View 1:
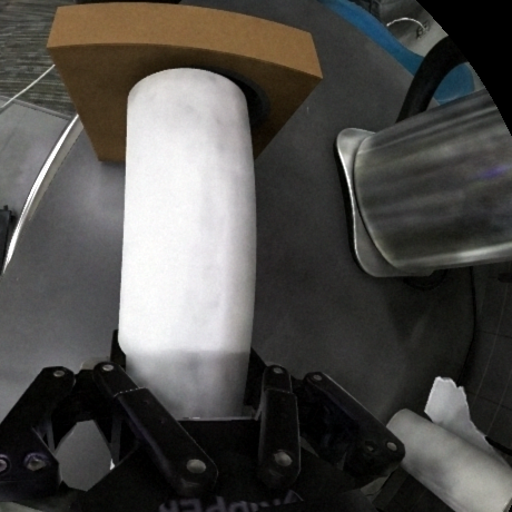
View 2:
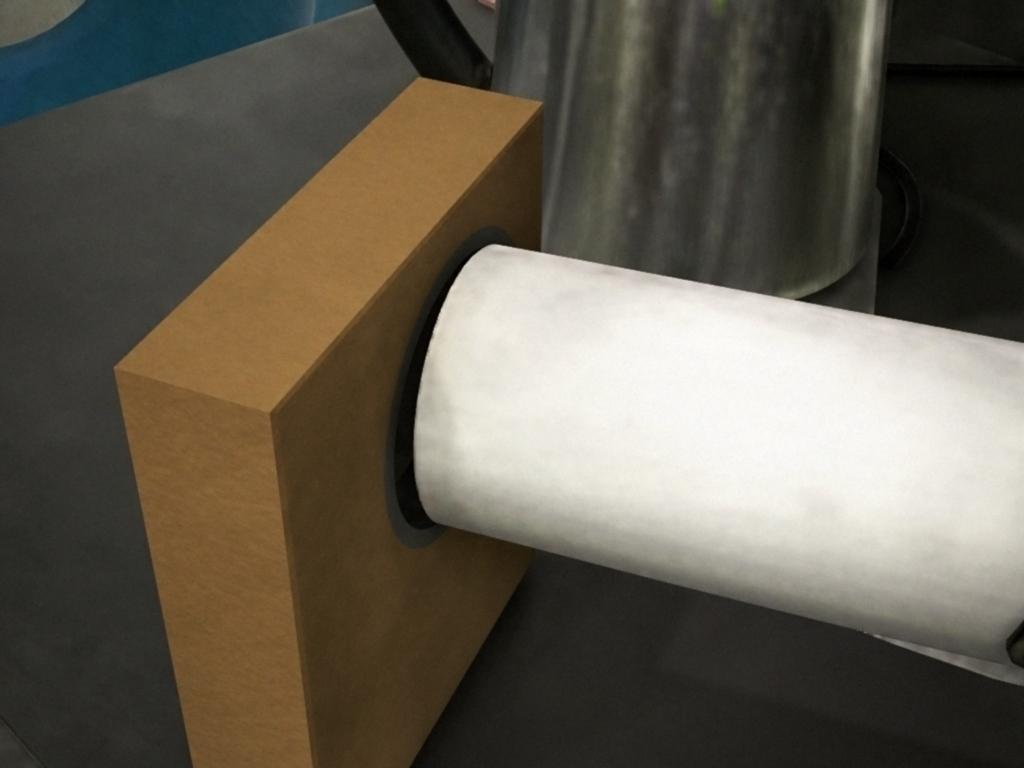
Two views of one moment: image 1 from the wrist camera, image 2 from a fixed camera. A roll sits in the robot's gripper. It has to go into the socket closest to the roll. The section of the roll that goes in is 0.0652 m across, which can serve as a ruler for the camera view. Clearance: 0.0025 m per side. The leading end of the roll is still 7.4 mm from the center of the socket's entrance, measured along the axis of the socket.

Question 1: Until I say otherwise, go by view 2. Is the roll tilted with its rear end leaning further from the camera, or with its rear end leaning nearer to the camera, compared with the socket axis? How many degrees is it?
1° further

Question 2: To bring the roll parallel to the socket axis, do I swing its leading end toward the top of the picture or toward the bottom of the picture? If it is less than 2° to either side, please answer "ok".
Up

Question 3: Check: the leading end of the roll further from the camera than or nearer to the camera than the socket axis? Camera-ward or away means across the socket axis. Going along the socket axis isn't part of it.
Nearer

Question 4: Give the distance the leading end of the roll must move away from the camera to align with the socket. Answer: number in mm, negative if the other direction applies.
15.8

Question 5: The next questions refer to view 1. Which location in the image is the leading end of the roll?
(186,104)

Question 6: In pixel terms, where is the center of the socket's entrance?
(203,107)

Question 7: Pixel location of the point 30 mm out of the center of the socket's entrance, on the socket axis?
(203,149)

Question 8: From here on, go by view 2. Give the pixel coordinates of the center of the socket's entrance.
(459,389)

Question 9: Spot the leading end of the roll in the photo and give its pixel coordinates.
(467,384)

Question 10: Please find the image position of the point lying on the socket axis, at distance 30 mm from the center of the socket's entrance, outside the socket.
(575,420)

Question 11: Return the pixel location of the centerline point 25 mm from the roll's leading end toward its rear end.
(571,406)

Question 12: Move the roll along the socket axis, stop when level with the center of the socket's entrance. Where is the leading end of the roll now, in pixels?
(438,376)

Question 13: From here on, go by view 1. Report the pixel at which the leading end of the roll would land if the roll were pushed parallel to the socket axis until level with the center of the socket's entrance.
(187,94)

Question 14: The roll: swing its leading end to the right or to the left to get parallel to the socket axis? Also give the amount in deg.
3° right

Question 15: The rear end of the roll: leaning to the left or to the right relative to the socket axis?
Right
